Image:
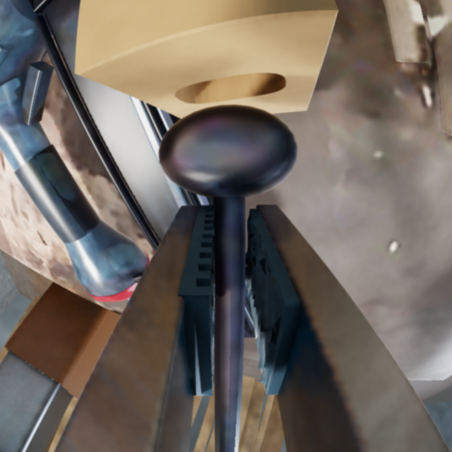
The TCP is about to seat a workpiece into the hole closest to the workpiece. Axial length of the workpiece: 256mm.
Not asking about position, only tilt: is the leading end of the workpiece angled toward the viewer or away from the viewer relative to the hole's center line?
away
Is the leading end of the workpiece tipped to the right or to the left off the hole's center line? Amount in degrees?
right, 4 deg
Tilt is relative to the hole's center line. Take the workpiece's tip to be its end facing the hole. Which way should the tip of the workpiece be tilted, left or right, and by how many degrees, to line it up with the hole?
Left, 4 degrees
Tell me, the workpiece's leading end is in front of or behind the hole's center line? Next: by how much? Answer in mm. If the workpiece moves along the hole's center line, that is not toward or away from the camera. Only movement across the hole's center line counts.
in front, 16.0 mm
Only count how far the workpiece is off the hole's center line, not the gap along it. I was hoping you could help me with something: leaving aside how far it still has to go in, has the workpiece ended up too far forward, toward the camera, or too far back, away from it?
forward
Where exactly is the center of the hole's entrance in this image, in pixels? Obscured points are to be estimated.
[230, 89]
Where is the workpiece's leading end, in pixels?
[226, 111]
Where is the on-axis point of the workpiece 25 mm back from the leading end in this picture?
[227, 195]
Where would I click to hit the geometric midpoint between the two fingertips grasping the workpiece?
[229, 245]
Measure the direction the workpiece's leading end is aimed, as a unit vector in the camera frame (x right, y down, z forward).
[-0.01, -1.00, 0.02]
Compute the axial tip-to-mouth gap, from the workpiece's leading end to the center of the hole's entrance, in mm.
12.5 mm
